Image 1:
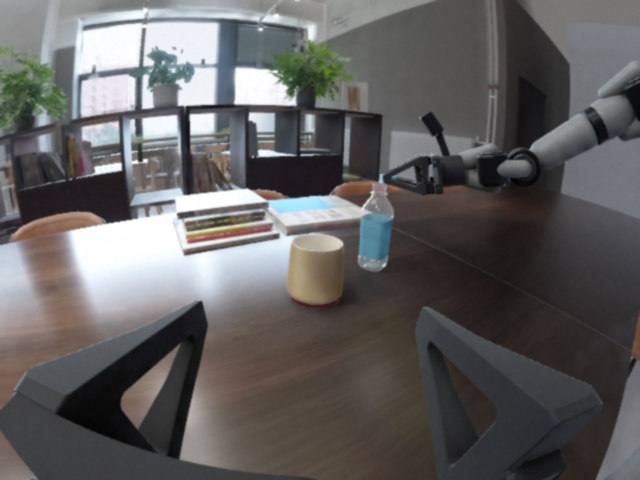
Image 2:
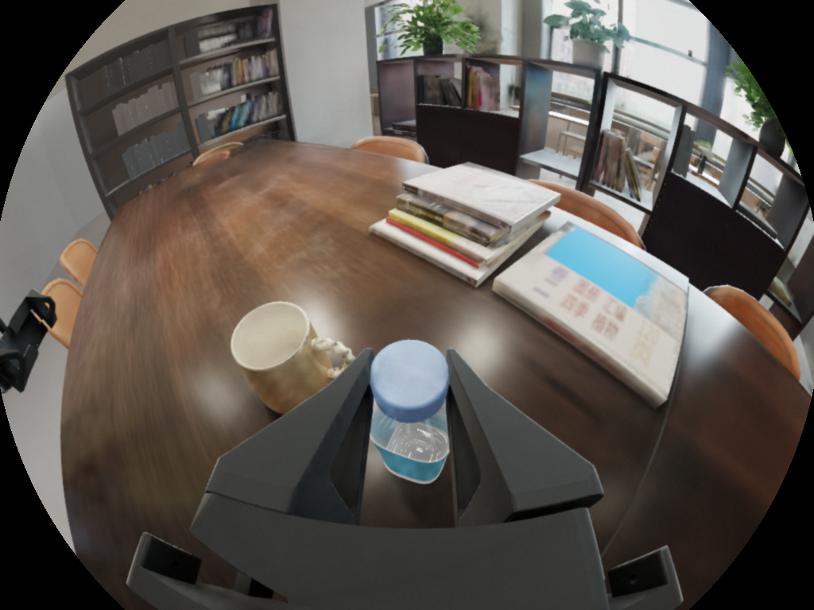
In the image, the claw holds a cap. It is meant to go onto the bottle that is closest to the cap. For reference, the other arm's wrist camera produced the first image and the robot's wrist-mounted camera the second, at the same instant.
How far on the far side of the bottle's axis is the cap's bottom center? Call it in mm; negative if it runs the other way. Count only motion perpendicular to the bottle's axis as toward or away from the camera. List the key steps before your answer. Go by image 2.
Image 2: bottom at [409, 388], bottle at [416, 364]
Image 1: bottom at [387, 183], bottle at [379, 184]
Let g be the gap along the axis, d the offset away from image 2's camera, and s the offset to the right in image 2
s ≈ -3.1 mm
In image 2 it looks -10.4 mm out along the axis: 0.55 g + 0.84 d + 0.02 s = -10.4
In image 1 it looks 2.3 mm out along the axis: 0.99 g + 0.01 d + 0.16 s = 2.3
Solving: g = 3.0 mm, d = -14.3 mm
Answer: -14.3
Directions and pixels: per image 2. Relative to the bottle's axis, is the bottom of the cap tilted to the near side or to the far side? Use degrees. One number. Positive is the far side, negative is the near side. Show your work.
Bottom at [409, 388]
10 mm back along its center line: [409, 378]
If it were straight, that would be at [409, 376]
The difference has a component of 1.7 px to the near side
At about 2.2 px/mm, that's 1.7 / 2.2 = 0.8 mm
Its top leans asin(0.8 / 10) = 5° that way, so its bottom points to the far side
Answer: 5
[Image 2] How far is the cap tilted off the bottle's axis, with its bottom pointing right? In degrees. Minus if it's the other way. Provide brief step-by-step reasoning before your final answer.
Bottom at [409, 388]
10 mm back along its center line: [409, 378]
If it were straight, that would be at [409, 376]
The difference has a component of 0.3 px right
At about 2.58 px/mm, that's 0.3 / 2.58 = 0.1 mm
Its top leans asin(0.1 / 10) = 1° that way, so its bottom points left
Answer: -1
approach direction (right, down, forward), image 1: [-0.03, 0.94, 0.35]
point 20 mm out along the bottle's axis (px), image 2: [416, 336]
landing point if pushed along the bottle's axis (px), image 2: [410, 392]
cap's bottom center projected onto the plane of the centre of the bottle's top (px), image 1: [387, 185]
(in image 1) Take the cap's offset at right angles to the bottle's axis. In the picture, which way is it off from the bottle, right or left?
right
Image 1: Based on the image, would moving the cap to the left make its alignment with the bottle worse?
No
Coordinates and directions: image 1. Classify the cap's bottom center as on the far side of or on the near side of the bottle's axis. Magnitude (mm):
near side, 3.5 mm
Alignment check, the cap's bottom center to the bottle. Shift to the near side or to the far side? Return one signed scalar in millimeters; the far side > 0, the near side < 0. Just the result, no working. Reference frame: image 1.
3.5
